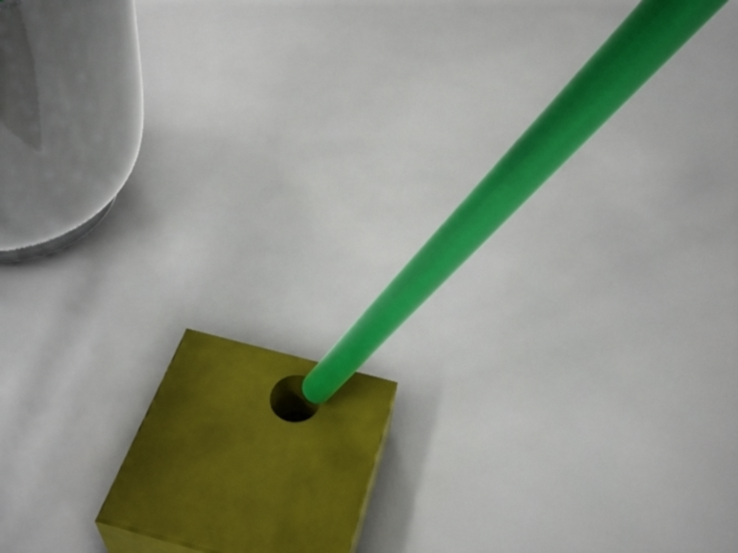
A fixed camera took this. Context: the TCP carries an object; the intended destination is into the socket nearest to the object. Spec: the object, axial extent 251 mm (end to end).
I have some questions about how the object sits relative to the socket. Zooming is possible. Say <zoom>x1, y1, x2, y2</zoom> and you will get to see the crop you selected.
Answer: <zoom>210, 320, 370, 480</zoom>
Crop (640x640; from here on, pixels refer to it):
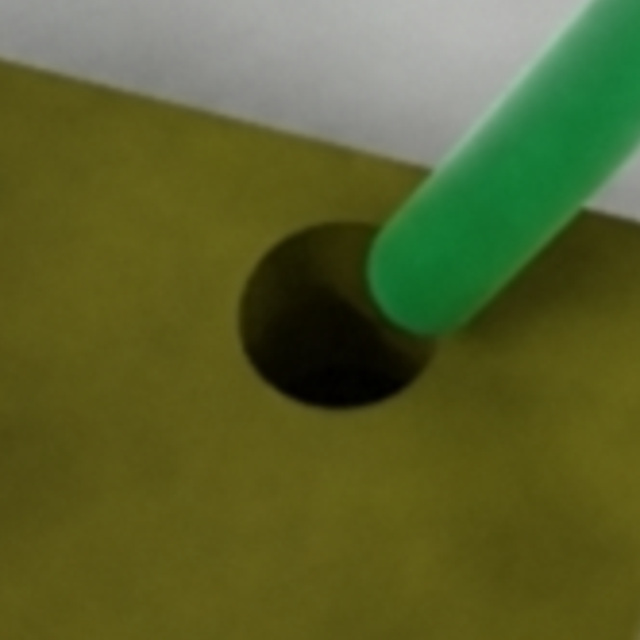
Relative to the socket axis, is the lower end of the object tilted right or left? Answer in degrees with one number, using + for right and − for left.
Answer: -17
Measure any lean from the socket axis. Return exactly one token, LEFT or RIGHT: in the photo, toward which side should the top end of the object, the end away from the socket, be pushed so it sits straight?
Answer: LEFT
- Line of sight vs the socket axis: 30°
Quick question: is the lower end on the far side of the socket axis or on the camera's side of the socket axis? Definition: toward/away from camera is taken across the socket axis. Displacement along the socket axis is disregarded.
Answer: Far side
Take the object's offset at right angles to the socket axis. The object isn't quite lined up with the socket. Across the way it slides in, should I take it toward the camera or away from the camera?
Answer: toward
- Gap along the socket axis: 3.2 mm
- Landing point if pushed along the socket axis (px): (426, 299)
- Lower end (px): (427, 272)
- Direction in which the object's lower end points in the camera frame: [-0.36, 0.43, 0.83]
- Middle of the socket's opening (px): (342, 313)
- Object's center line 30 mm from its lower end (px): (599, 93)
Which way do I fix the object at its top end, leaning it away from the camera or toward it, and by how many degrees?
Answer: Away from the camera, 11°
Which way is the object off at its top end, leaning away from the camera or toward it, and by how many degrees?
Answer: Toward the camera, 11°
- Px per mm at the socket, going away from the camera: 14.1
